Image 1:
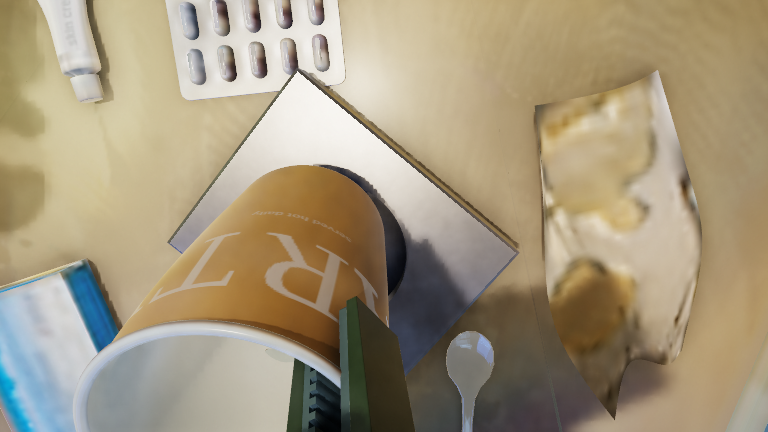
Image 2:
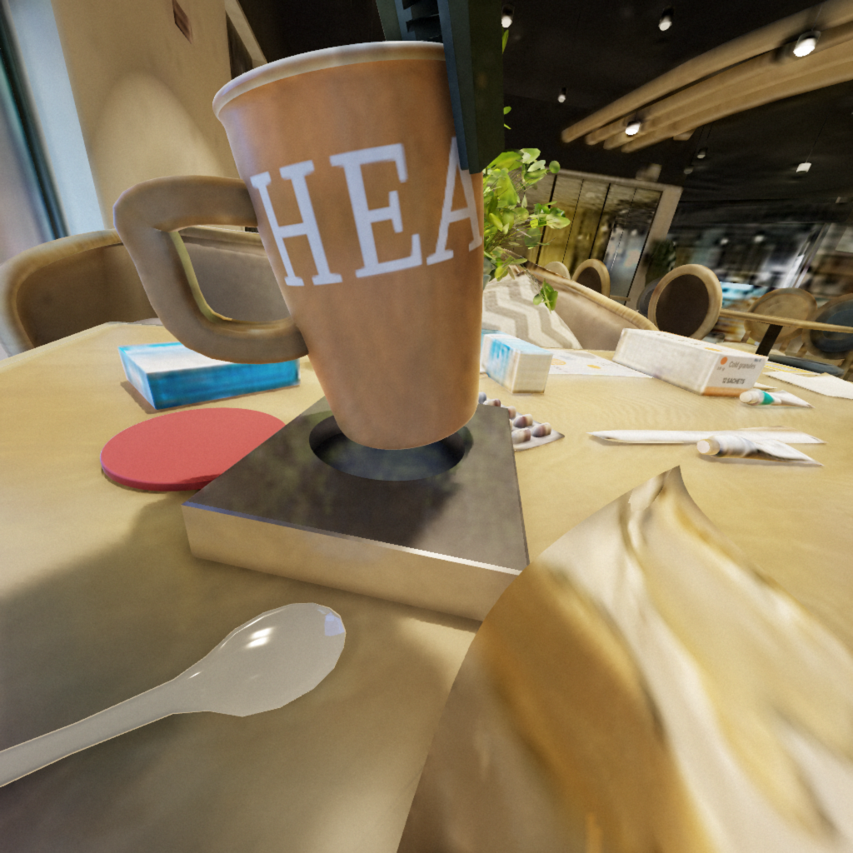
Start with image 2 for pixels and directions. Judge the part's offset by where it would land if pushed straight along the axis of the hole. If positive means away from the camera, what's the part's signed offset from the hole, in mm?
+16 mm

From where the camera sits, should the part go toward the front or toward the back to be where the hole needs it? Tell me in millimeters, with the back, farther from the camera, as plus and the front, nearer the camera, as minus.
-16 mm

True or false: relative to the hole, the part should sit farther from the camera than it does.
False

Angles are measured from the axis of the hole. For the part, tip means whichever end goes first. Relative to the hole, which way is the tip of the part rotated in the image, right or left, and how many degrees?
Right, 14.1 degrees

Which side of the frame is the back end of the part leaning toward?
Left

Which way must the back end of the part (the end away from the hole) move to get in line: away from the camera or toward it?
Away from the camera

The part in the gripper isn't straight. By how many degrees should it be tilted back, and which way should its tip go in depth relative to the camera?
8.4°, tip toward the camera

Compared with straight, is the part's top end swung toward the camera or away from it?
The top end is swung toward the camera.

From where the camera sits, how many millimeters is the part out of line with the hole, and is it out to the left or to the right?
9 mm, to the right
